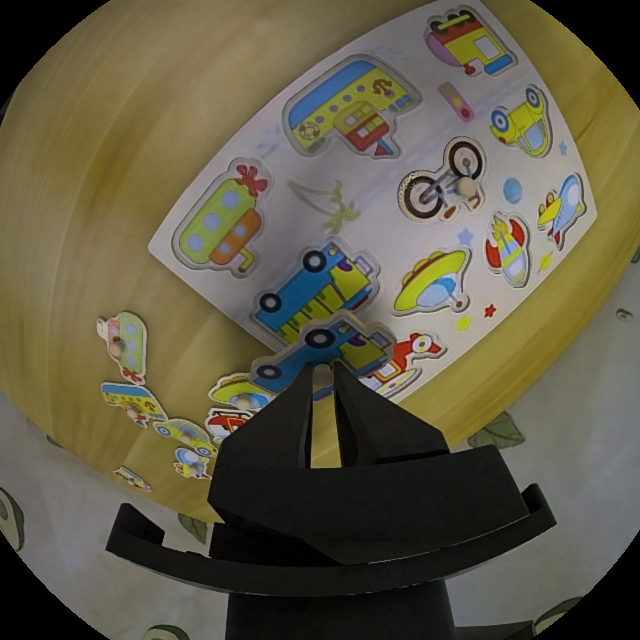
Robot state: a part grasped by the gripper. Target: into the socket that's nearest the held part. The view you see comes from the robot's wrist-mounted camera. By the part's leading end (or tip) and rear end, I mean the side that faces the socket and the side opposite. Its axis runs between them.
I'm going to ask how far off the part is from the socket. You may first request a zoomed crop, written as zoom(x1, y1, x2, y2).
zoom(150, 160, 490, 500)
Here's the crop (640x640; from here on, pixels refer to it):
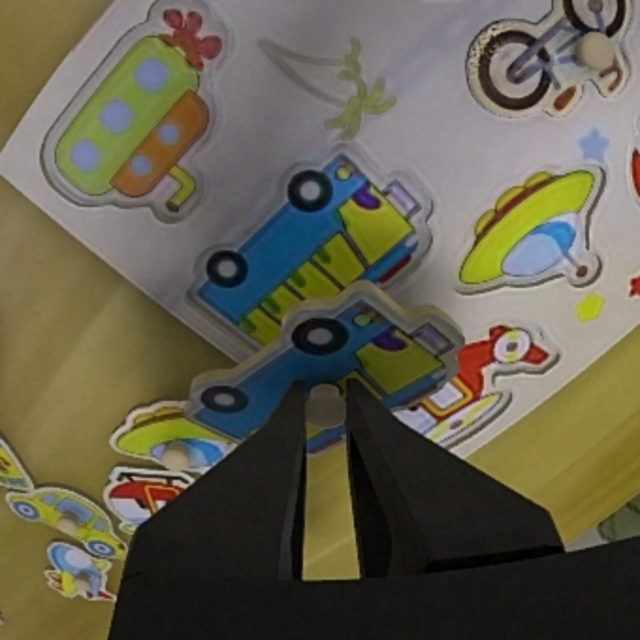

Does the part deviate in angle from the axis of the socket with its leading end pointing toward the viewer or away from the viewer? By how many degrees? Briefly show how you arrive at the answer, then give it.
If it were straight, the part would be seen about 38° from end-on
It's seen about 53° from end-on
Its rear end leans 53 - 38 = 15° away from the viewer, so its leading end points toward the viewer
Answer: 15° toward

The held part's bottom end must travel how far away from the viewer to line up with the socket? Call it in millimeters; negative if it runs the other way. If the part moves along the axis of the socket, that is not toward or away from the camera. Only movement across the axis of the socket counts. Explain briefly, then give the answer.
Leading end at [322, 380], socket at [313, 260]
Gap along the axis ≈ 32.3 mm
Pushed straight in, it lands at [316, 321]
Its miss has a component of 60.6 px away from the viewer
Scale that way ≈ 2.76 px/mm
Offset = 60.6 / 2.76 = 22.0 mm
Answer: -22.0

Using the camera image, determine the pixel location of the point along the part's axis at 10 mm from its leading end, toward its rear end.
[324, 410]

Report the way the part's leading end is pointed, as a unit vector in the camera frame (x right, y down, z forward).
[-0.04, -0.69, 0.73]

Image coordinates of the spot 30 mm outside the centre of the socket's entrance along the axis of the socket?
[319, 307]

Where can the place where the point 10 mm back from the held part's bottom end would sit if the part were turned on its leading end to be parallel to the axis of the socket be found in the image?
[324, 403]
